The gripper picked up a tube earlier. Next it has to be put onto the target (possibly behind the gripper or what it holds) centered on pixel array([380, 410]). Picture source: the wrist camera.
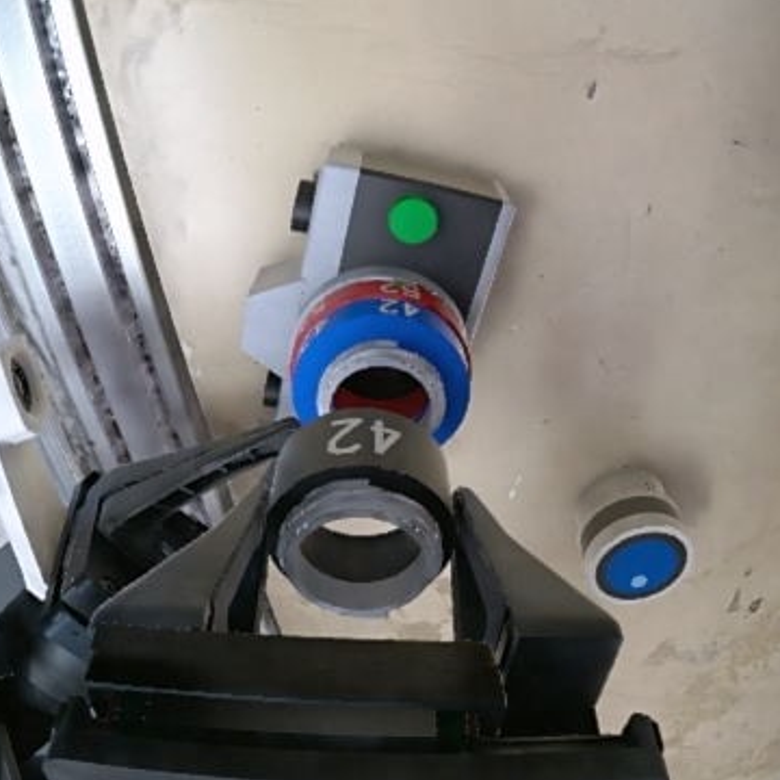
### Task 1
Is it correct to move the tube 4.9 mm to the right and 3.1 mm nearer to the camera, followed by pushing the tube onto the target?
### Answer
Yes. It's already straight, so go ahead.
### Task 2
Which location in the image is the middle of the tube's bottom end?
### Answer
[361, 479]
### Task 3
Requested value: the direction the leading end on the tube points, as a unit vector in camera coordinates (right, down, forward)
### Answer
[0.01, -0.65, 0.76]
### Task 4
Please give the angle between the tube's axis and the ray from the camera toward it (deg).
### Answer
38°
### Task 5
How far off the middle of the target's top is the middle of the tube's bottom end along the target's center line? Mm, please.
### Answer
32.2 mm
